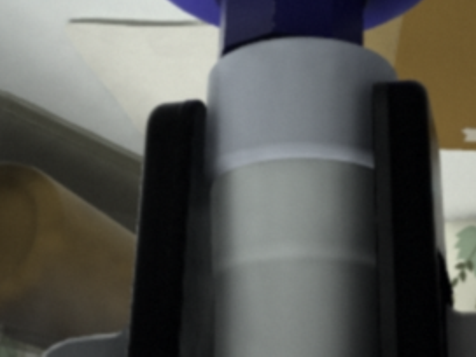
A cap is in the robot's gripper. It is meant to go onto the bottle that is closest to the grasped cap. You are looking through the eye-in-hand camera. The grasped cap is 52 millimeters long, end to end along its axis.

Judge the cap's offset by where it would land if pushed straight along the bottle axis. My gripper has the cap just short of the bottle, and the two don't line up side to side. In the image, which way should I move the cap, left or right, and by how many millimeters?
Left, 2 mm
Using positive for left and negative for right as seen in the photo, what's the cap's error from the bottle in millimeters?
-2 mm
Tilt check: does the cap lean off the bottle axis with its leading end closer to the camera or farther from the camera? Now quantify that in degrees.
closer, 1.0°
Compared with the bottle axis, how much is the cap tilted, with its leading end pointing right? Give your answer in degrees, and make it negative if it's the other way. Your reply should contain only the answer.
-0.8
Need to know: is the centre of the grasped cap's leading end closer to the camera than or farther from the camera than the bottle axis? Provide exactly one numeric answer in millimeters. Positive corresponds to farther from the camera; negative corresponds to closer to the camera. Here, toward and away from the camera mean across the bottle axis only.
0
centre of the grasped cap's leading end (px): [303, 79]
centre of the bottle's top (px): [289, 67]
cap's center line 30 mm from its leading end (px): [302, 310]
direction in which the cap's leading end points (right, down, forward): [-0.02, -0.88, 0.47]
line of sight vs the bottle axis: 63.4°
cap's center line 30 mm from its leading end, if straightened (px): [298, 309]
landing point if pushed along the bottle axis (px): [303, 66]
